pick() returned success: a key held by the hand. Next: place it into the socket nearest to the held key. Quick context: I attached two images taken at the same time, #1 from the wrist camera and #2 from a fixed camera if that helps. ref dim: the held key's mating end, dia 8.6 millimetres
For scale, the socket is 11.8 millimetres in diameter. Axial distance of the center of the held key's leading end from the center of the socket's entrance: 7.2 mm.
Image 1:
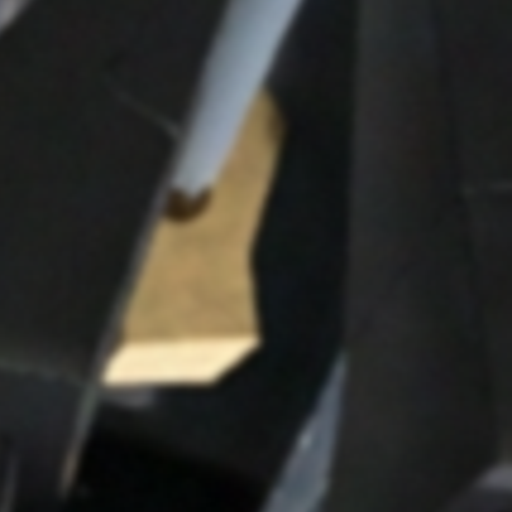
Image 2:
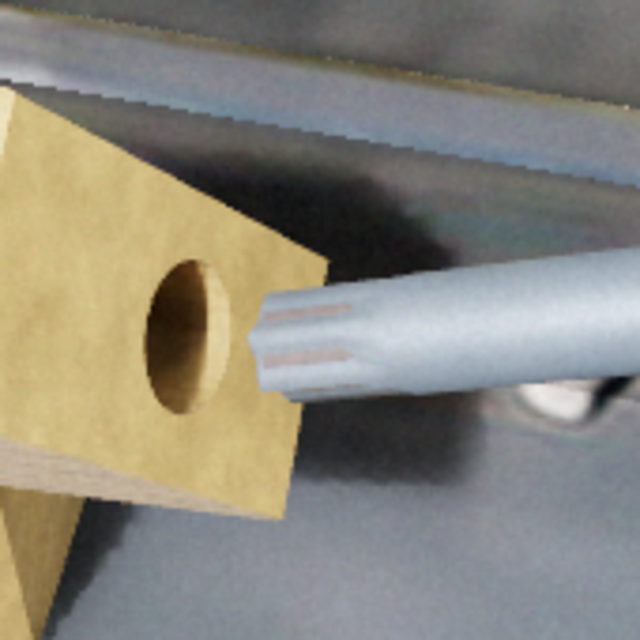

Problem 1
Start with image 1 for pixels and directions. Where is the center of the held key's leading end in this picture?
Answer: (189, 172)

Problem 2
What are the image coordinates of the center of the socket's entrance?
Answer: (177, 189)

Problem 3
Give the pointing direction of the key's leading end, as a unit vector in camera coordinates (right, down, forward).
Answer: [-0.17, 0.35, 0.92]

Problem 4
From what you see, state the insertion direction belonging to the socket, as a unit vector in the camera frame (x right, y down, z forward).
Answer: [-0.31, 0.41, 0.86]

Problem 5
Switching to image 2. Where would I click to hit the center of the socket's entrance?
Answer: (188, 337)

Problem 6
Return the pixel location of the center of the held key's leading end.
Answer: (272, 349)

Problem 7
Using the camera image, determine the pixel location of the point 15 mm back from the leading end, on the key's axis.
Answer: (452, 331)

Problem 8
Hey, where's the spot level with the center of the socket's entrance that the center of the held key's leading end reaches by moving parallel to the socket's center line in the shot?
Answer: (191, 342)

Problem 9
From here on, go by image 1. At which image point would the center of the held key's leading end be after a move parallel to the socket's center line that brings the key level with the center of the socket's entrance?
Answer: (179, 186)

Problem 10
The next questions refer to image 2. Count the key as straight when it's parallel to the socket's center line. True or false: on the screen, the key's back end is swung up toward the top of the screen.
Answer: True

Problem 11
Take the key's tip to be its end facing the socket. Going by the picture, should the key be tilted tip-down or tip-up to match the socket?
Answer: tip-up

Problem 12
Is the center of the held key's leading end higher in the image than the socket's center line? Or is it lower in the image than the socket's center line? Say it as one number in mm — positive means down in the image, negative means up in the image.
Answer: 0.3

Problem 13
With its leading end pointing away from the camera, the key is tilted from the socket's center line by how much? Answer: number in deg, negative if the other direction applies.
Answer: 2

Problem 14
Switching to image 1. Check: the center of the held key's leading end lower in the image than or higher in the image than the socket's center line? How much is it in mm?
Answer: higher, 0.5 mm

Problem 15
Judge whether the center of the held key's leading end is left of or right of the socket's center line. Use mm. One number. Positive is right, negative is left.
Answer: 0.2
